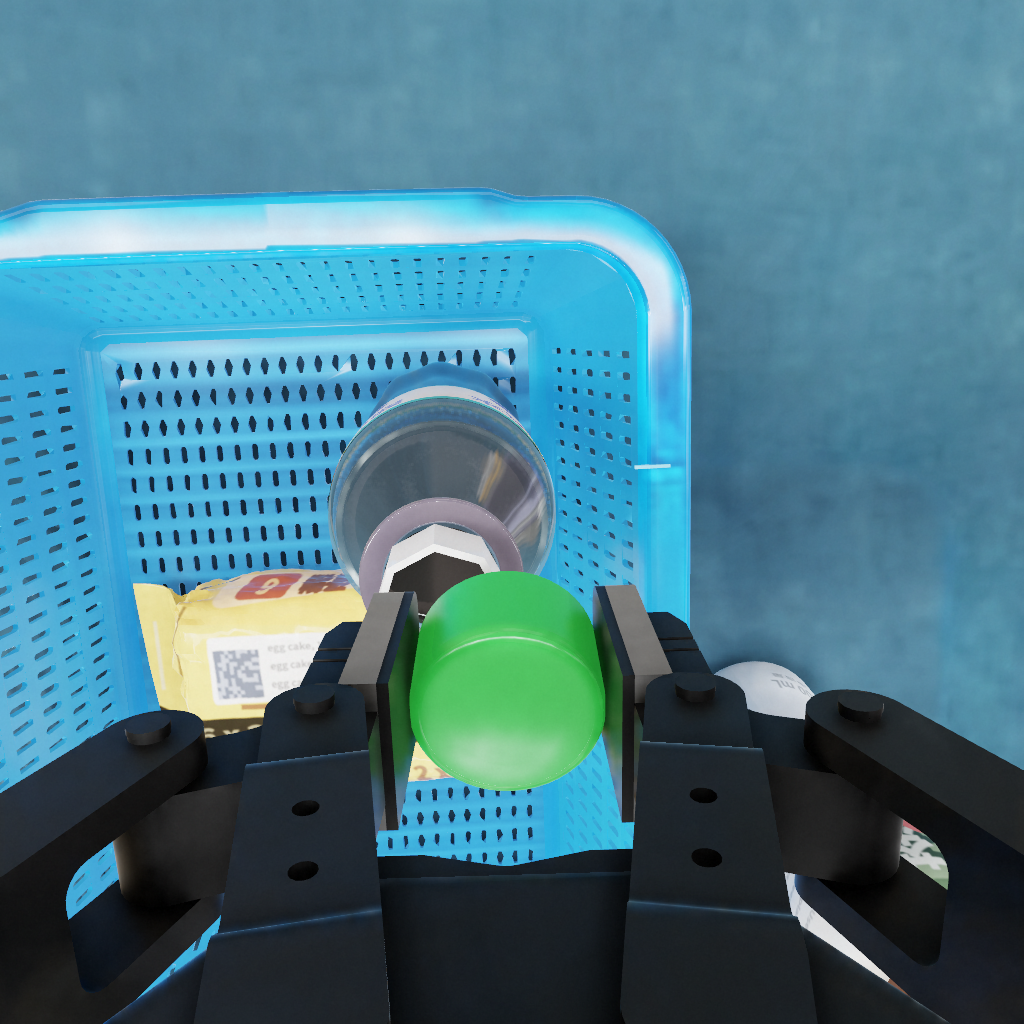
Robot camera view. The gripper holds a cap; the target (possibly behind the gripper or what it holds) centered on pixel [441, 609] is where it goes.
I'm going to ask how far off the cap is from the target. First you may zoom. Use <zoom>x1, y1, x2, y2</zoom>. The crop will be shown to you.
<zoom>170, 370, 630, 830</zoom>
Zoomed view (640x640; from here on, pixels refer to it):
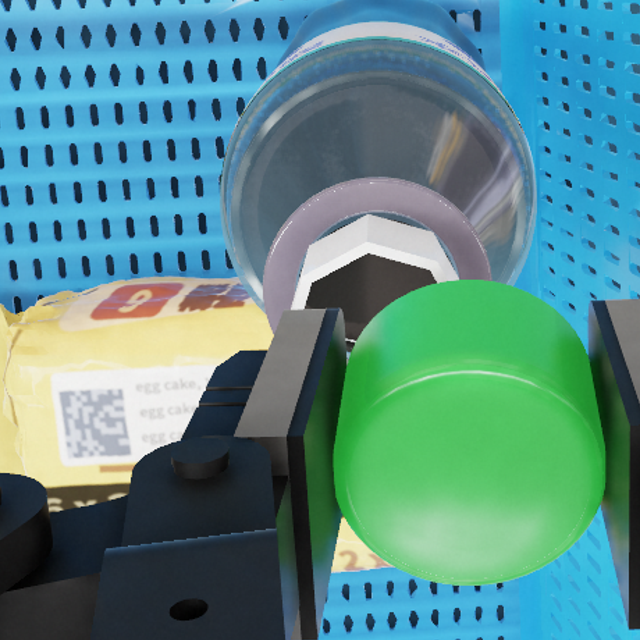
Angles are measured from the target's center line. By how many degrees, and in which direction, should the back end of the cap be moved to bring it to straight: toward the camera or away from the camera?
11°, toward the camera
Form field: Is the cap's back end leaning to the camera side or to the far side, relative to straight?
The back end leans 11° to the far side.
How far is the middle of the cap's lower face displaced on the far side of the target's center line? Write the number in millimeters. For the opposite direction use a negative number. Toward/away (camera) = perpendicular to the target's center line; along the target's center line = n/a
3.0
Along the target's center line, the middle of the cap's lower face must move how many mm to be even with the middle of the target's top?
16.0 mm
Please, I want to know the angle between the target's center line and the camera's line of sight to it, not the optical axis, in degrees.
19 deg
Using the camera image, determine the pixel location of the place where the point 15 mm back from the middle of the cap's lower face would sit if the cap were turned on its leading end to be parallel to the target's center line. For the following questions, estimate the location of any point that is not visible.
(477, 438)
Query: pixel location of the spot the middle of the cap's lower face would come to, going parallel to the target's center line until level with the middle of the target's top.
(461, 347)
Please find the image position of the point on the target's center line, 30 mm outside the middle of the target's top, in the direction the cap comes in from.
(375, 419)
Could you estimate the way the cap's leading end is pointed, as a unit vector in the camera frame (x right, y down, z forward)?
[-0.01, -0.40, 0.92]
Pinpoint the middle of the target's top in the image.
(377, 333)
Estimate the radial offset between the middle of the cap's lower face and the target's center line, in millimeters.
11.5 mm
